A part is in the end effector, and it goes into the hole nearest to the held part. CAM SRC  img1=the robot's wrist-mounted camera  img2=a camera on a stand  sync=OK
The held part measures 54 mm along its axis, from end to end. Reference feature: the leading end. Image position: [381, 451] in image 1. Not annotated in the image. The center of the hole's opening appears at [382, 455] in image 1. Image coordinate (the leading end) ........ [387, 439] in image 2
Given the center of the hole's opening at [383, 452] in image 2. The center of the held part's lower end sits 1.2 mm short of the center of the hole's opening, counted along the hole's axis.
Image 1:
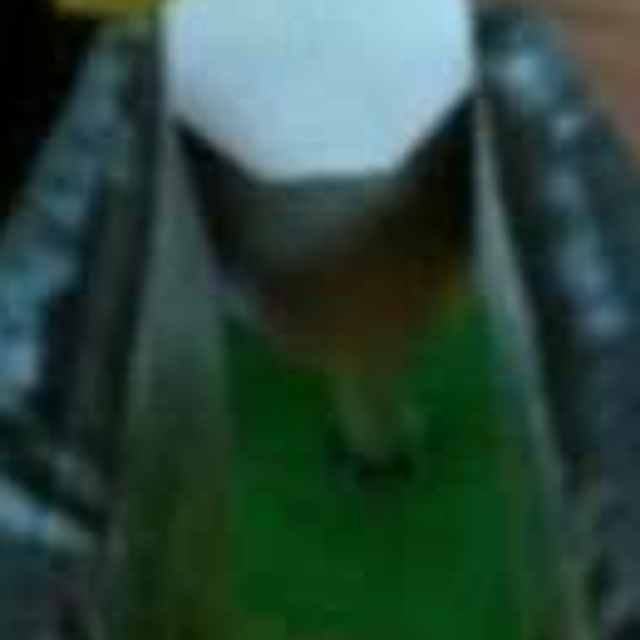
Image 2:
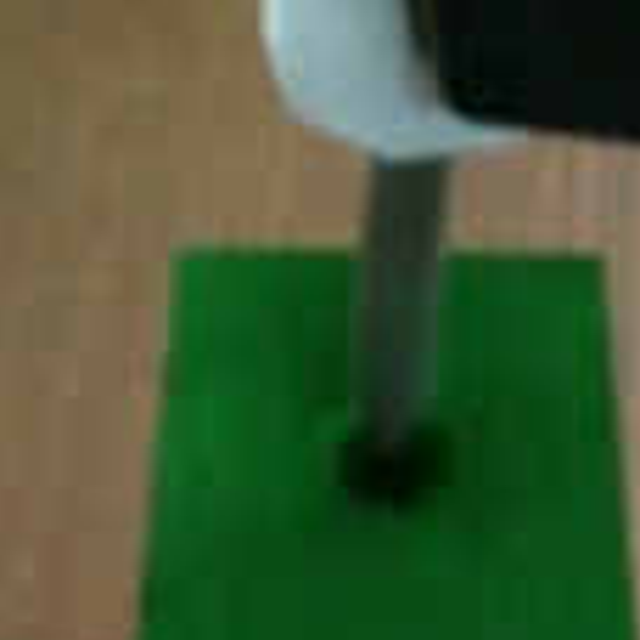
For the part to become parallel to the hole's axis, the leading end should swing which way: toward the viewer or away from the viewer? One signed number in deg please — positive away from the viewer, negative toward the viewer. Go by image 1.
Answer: -4

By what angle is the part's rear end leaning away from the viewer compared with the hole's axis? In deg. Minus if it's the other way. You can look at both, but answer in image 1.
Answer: -4

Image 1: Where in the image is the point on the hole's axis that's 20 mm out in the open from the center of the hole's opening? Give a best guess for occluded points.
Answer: [359, 325]

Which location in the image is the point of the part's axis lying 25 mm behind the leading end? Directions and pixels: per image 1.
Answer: [359, 303]

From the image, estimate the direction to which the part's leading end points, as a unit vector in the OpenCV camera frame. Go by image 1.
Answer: [0.13, 0.45, 0.88]

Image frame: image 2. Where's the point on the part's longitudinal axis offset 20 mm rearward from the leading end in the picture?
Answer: [403, 217]

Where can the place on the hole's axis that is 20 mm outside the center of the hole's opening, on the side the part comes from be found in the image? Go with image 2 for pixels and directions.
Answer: [378, 241]

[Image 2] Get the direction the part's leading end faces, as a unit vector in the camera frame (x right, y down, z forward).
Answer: [0.10, 0.73, 0.68]

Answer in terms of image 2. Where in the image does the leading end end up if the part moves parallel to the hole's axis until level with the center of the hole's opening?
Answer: [388, 451]

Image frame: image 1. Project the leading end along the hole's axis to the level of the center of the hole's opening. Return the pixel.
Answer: [383, 458]
